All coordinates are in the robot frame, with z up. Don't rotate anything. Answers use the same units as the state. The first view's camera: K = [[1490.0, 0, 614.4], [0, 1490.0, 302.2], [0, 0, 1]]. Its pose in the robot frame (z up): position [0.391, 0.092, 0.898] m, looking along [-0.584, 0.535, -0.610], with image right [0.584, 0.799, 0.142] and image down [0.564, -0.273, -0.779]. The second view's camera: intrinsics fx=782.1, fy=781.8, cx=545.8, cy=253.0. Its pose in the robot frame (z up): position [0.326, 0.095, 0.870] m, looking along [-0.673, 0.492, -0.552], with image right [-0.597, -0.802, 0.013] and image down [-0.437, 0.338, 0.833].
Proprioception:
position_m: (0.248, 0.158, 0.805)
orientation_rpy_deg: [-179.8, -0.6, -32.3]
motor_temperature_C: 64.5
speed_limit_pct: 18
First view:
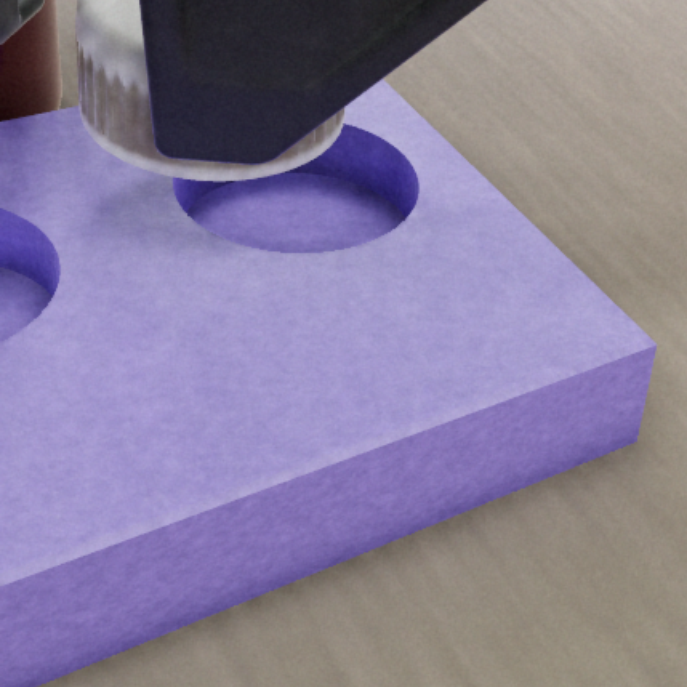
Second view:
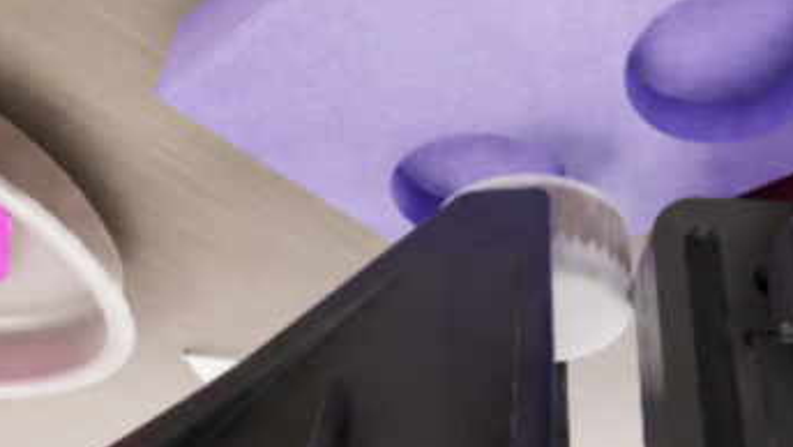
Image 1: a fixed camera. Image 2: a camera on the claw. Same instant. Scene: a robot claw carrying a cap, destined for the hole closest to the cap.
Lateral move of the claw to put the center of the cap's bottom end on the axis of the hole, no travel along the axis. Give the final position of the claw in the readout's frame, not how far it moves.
(0.247, 0.169, 0.805)
